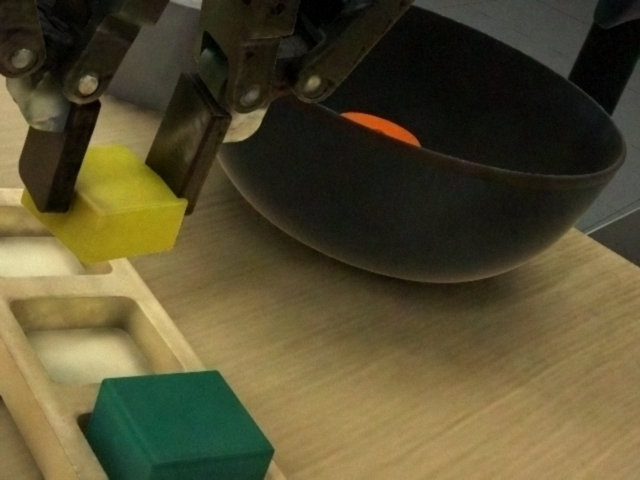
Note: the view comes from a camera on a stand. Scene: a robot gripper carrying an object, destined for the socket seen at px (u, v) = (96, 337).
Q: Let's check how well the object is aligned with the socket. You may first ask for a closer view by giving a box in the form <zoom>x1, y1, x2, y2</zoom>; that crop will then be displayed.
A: <zoom>0, 150, 310, 460</zoom>
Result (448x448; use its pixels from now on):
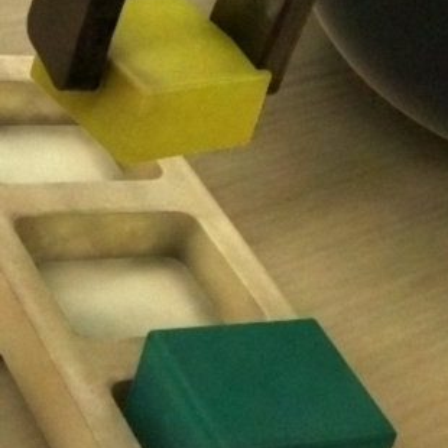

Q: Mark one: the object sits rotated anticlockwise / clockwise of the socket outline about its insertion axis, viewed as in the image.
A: anticlockwise

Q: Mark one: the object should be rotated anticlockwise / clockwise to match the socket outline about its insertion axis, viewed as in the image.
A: clockwise

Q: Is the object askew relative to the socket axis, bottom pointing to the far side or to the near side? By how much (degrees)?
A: far side, 1°

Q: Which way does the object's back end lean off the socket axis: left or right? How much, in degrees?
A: right, 1°

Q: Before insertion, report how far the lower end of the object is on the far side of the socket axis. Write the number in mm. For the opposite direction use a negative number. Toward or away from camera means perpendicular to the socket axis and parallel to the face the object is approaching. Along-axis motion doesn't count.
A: 18.6

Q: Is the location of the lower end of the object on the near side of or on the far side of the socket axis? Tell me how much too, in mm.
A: far side, 18.6 mm
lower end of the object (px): [139, 111]
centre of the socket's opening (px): [140, 271]
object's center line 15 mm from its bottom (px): [159, 46]
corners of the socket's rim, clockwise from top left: [7, 216], [192, 210], [273, 325], [79, 341]
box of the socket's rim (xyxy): [7, 210, 273, 341]
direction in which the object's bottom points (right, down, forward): [-0.34, 0.83, 0.45]
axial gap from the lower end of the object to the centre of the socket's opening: 23.6 mm
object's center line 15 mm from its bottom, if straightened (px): [157, 45]
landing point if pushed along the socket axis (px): [111, 210]
